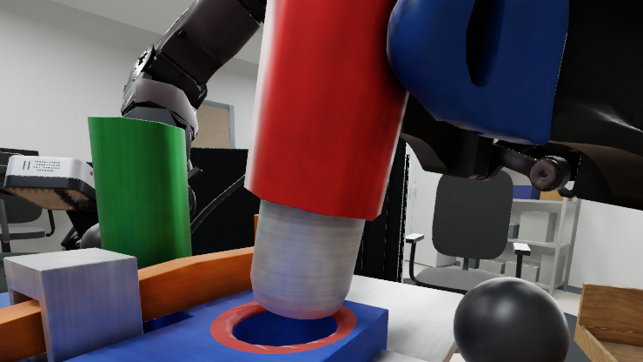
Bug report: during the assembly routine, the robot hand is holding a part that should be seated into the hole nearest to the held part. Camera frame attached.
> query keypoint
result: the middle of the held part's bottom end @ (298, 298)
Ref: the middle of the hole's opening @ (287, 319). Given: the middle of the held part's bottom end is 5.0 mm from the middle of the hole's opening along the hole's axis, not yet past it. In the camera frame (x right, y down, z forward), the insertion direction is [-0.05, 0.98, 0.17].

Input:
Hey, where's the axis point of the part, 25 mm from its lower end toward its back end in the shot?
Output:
(317, 195)
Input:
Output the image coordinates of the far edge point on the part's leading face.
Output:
(298, 281)
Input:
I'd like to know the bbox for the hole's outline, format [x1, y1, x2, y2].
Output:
[229, 301, 341, 344]
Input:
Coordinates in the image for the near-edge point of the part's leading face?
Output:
(298, 320)
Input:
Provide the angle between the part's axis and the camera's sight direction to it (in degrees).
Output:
65
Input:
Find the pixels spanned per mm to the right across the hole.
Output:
4.3
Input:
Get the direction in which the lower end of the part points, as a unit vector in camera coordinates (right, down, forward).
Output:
[-0.22, 0.94, 0.24]
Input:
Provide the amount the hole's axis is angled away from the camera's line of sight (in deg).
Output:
68
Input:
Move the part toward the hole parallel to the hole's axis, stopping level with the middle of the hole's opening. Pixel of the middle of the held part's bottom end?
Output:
(298, 318)
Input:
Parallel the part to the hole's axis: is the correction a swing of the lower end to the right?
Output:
yes
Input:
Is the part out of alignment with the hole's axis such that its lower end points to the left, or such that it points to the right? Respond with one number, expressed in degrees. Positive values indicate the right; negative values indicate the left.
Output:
-9
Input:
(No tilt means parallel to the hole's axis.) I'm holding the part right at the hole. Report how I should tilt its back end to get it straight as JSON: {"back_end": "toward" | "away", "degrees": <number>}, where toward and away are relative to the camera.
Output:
{"back_end": "away", "degrees": 7}
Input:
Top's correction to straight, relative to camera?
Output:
7° away from the camera.
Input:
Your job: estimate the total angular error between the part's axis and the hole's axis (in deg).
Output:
11
